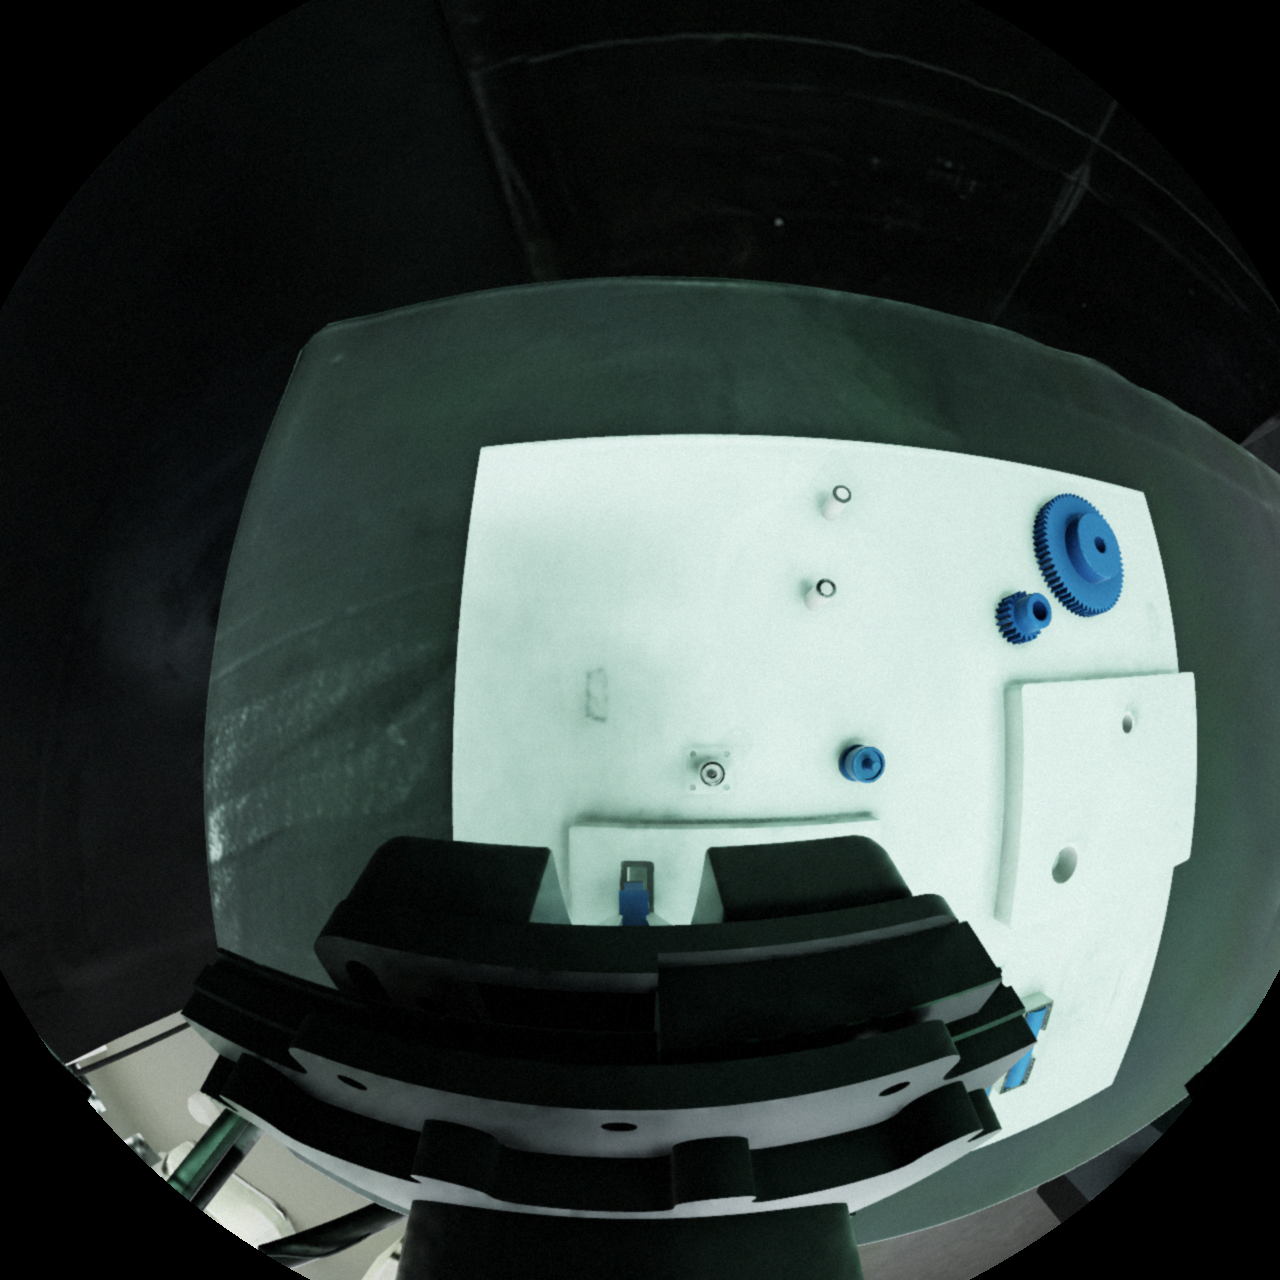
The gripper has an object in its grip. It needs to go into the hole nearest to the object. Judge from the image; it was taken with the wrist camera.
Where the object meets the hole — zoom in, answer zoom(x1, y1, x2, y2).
zoom(570, 830, 690, 950)
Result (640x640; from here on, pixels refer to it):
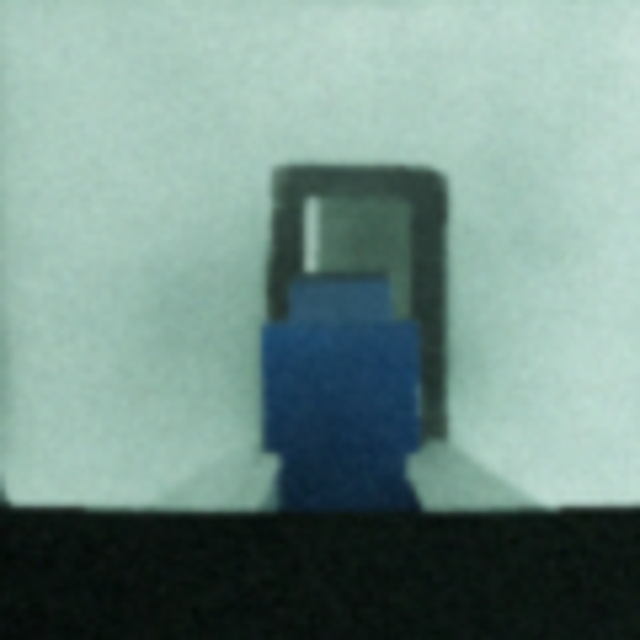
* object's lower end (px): (343, 392)
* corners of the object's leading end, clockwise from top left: (290, 272), (390, 271), (394, 506), (297, 508)
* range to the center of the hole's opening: 18.7 cm
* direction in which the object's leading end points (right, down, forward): [-0.01, 0.04, 1.00]
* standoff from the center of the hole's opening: 0.0082 m
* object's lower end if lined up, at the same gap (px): (346, 367)

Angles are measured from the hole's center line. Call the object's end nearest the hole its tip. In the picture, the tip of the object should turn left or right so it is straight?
right

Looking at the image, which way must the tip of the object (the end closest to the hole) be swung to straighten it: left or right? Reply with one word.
right

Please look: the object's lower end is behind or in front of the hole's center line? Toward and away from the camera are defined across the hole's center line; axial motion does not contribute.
behind

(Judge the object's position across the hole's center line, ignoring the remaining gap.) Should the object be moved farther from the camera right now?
No

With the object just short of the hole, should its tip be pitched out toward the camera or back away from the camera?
Back away from the camera
